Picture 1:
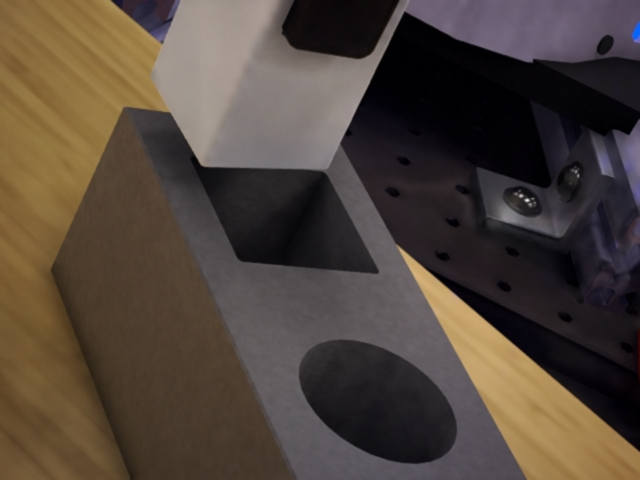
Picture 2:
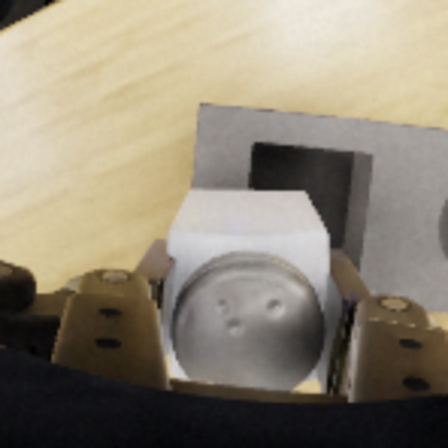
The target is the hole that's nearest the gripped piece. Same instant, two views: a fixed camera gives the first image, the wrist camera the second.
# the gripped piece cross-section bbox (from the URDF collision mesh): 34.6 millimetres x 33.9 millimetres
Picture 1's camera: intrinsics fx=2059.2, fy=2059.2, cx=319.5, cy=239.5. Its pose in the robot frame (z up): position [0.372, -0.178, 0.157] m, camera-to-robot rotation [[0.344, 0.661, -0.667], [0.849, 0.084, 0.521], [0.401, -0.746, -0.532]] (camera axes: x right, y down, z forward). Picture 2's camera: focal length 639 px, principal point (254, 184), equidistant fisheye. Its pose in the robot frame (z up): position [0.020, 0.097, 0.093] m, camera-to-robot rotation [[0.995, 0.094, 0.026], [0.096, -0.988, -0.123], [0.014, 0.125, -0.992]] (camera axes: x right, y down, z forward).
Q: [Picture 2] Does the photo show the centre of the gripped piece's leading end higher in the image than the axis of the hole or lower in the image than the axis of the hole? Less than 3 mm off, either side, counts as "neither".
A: lower
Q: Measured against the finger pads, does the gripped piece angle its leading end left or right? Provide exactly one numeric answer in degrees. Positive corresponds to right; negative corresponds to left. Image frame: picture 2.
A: -0.9
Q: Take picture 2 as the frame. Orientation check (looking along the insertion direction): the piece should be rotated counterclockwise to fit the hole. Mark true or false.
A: False
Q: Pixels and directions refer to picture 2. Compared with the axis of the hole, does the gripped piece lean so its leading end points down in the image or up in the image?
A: up
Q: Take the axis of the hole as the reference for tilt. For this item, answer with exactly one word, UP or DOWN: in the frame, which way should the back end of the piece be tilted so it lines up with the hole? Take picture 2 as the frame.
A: UP
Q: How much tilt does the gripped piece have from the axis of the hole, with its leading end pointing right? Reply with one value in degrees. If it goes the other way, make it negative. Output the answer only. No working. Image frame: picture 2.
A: 0.0
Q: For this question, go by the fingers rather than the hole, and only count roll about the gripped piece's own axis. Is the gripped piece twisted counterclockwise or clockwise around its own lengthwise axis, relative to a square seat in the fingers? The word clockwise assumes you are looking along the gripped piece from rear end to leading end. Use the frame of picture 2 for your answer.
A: counterclockwise
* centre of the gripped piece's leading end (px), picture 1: (237, 123)
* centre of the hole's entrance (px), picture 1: (284, 214)
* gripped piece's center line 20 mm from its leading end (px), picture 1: (268, 56)
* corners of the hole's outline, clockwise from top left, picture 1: (188, 155), (325, 171), (380, 274), (238, 261)
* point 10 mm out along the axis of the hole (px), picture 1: (301, 182)
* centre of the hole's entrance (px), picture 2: (307, 209)
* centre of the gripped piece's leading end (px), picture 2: (246, 248)
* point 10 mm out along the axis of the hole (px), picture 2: (310, 215)
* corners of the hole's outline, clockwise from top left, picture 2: (252, 141), (374, 153), (359, 274), (240, 264)
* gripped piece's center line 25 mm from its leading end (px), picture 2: (246, 274)
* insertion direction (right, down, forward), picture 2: [-0.01, -0.13, 0.99]
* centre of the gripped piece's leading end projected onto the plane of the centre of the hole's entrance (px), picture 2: (246, 239)
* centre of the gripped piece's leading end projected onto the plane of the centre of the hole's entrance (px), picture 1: (219, 161)
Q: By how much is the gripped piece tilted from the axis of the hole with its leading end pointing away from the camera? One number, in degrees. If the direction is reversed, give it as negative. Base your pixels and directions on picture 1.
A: +1.5
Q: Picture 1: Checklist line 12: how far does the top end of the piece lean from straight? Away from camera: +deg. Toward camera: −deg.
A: -1.5°
